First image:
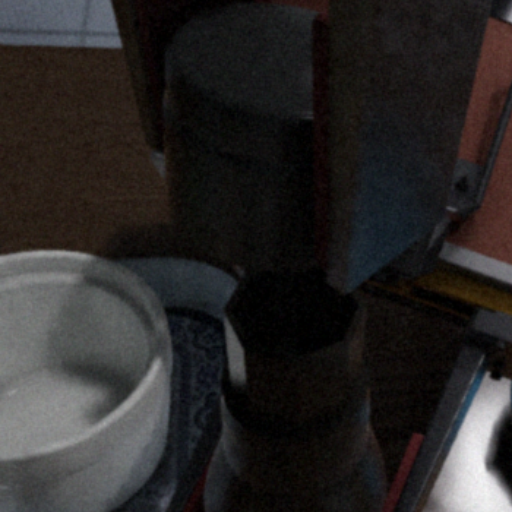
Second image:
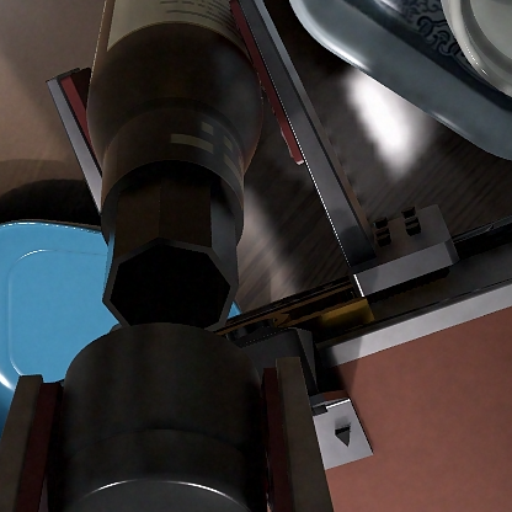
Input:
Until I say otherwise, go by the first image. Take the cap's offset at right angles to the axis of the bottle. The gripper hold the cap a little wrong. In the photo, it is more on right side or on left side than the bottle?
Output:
Left side
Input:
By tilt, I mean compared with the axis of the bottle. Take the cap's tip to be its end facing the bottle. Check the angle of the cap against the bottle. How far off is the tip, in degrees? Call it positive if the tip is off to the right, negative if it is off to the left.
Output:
-4.6°
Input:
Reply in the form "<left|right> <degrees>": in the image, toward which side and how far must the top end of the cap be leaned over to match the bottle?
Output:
left 4.6
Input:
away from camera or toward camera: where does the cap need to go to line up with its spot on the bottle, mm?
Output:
away from camera, 3.1 mm
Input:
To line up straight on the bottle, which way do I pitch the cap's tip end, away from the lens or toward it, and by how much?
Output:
Away from the lens, 4.0°
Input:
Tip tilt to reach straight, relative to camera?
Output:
4.0° away from the camera.
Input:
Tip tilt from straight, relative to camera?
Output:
4.0° toward the camera.
